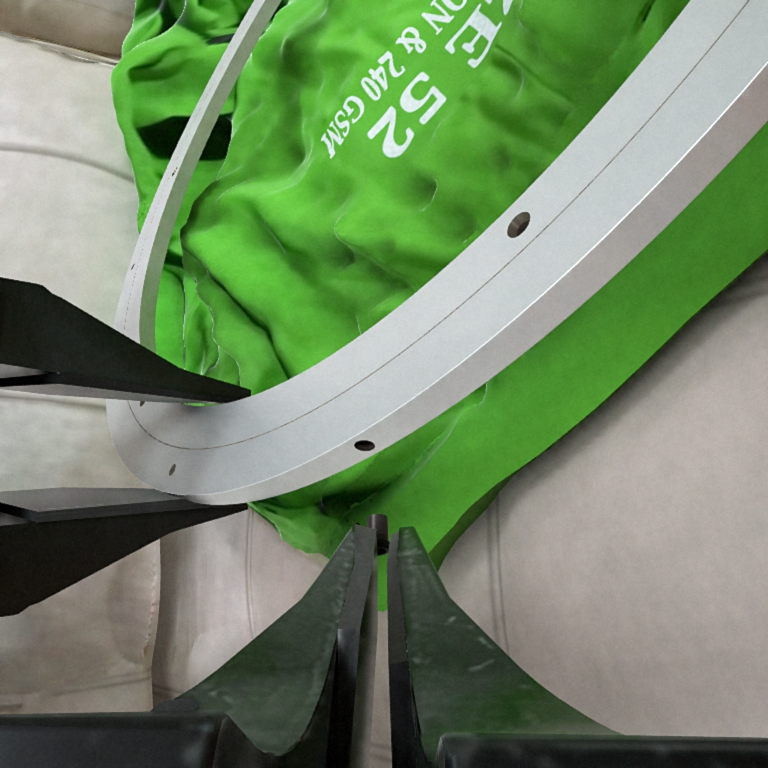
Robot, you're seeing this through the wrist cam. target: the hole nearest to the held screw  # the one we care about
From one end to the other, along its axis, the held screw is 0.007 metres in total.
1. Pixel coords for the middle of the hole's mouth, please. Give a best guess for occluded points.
(364, 445)
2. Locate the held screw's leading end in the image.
(377, 518)
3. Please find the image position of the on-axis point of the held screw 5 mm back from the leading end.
(378, 541)
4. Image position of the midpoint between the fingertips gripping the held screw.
(380, 522)
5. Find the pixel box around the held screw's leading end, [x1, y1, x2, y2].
[367, 513, 387, 523]
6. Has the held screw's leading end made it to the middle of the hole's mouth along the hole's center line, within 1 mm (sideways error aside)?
No
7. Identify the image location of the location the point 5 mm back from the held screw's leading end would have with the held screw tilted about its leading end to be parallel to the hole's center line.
(376, 541)
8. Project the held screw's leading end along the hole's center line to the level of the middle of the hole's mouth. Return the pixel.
(380, 450)
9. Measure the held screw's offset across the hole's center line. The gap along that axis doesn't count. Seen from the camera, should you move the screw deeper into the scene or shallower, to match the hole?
Shallower
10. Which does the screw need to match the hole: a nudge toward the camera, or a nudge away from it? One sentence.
It needs a nudge toward the camera.
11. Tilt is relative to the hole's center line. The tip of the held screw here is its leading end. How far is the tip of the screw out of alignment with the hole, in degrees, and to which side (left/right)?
5 degrees, left
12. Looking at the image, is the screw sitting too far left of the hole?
No
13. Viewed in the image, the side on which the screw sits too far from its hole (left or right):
Right
